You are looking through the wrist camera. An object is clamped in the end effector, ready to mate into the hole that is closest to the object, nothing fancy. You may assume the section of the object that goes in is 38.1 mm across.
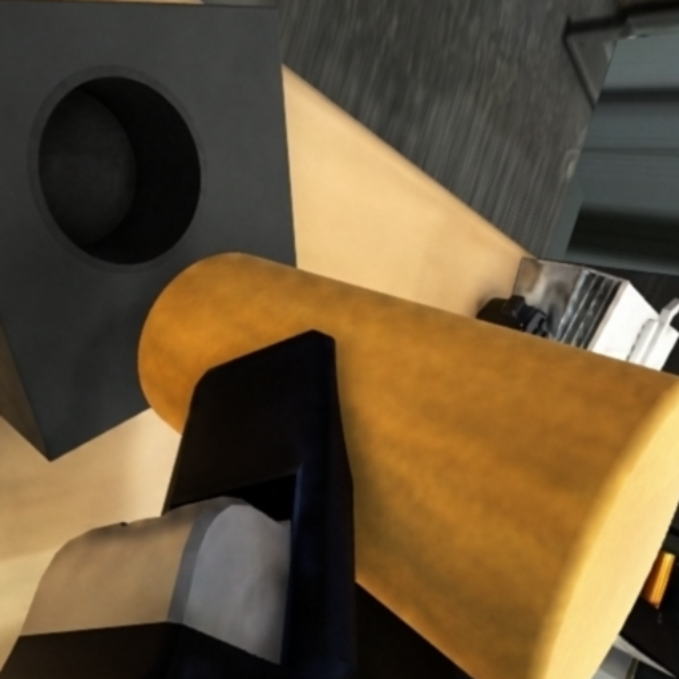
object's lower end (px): (223, 345)
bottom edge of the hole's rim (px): (109, 263)
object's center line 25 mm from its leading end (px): (306, 389)
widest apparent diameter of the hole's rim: 190 px
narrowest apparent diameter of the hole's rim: 160 px
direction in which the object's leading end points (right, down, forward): [-0.65, -0.29, 0.71]
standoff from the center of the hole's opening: 30.5 mm
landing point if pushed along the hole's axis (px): (141, 311)
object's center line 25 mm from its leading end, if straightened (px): (318, 383)
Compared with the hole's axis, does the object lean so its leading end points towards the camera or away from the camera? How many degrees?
6° away
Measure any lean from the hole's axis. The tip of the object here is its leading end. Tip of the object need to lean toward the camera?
Yes
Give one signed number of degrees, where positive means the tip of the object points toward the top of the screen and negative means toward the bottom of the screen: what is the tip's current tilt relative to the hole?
3
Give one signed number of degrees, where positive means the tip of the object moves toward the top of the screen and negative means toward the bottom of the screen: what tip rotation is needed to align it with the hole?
-3
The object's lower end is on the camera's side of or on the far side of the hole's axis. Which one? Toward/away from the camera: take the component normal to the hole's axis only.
far side
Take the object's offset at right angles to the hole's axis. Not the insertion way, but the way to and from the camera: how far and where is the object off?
10.9 mm too far from the camera
